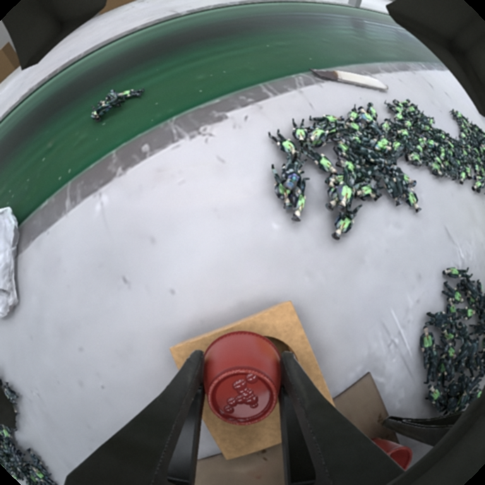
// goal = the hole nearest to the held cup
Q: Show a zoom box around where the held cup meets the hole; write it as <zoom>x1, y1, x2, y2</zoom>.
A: <zoom>140, 300, 320, 480</zoom>
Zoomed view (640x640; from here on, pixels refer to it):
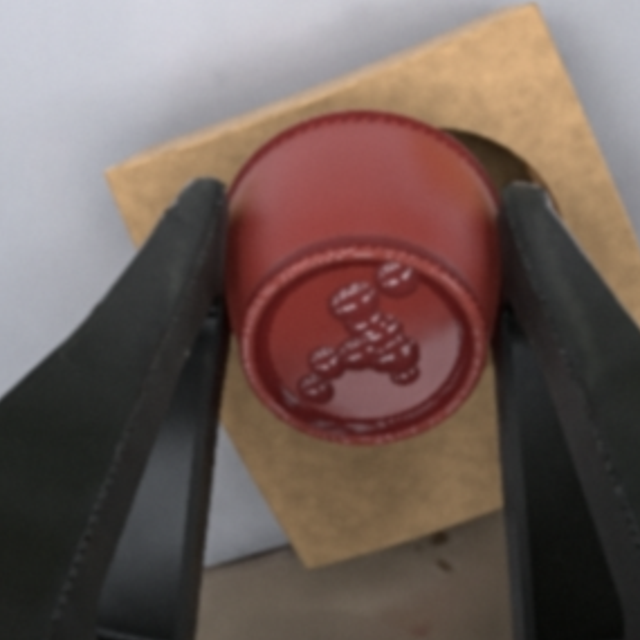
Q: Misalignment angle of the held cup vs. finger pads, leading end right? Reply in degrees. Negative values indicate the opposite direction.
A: 0
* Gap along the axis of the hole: 5.4 mm
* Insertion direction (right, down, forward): [-0.01, 0.28, 0.96]
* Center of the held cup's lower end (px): (361, 242)
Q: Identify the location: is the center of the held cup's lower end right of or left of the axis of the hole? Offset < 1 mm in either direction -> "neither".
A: Left
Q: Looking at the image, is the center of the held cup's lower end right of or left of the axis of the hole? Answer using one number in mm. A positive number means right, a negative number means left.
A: -8.6
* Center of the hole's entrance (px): (429, 260)
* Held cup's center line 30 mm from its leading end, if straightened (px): (365, 317)
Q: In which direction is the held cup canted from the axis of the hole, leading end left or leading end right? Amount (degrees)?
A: Right, 1°
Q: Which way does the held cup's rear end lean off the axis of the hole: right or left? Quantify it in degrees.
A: Left, 1°
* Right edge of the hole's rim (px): (565, 229)
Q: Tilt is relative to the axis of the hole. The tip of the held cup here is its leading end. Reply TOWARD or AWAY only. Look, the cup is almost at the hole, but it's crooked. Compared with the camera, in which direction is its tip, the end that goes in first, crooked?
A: TOWARD
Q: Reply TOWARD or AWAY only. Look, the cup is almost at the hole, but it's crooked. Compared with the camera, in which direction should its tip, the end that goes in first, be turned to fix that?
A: AWAY
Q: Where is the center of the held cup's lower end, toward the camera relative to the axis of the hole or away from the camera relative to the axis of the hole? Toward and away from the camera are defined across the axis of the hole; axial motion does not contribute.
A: Toward
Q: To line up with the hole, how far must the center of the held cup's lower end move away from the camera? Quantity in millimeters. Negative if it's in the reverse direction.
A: 6.1
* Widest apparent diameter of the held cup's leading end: 284 px
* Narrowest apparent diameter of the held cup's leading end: 250 px
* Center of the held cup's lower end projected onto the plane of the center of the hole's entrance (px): (361, 232)
